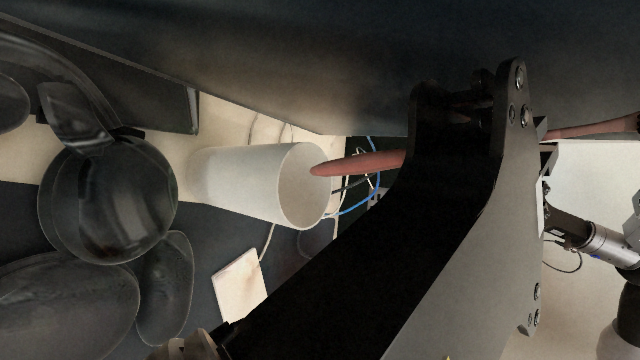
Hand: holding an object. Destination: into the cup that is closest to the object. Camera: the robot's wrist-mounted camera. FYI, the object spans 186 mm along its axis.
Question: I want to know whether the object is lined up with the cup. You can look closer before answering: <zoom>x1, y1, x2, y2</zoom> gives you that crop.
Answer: <zoom>150, 30, 400, 280</zoom>
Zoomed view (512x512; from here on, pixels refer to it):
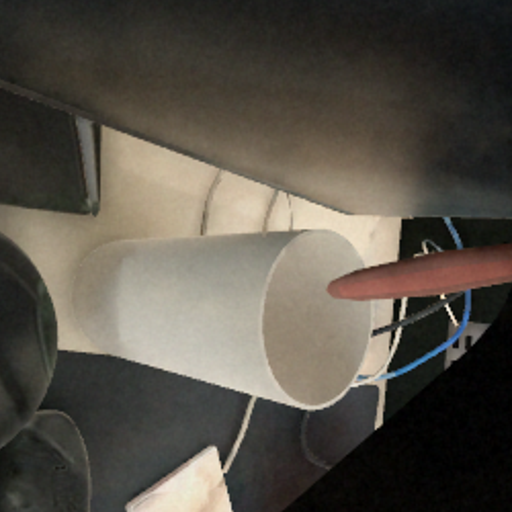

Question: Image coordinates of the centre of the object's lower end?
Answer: [327, 290]

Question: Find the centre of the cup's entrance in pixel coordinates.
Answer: [323, 320]

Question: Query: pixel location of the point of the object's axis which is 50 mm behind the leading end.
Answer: [450, 271]

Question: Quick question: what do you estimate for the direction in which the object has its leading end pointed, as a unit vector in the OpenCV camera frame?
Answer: [-0.81, 0.10, 0.58]

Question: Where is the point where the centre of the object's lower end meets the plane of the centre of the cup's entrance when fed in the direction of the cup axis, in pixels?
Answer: [301, 288]

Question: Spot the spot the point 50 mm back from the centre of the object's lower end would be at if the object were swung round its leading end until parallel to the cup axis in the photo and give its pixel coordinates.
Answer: [450, 297]

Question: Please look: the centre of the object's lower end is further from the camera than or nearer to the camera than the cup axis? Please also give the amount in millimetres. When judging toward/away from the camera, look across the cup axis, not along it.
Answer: Nearer, 15.1 mm

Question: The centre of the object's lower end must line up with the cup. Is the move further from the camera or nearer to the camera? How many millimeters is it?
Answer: Further, 15.1 mm

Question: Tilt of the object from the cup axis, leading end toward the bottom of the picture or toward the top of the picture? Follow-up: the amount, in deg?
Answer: Down, 9°

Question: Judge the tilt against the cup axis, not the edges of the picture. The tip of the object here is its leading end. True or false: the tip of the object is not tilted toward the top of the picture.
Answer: True

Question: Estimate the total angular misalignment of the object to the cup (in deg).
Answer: 9°
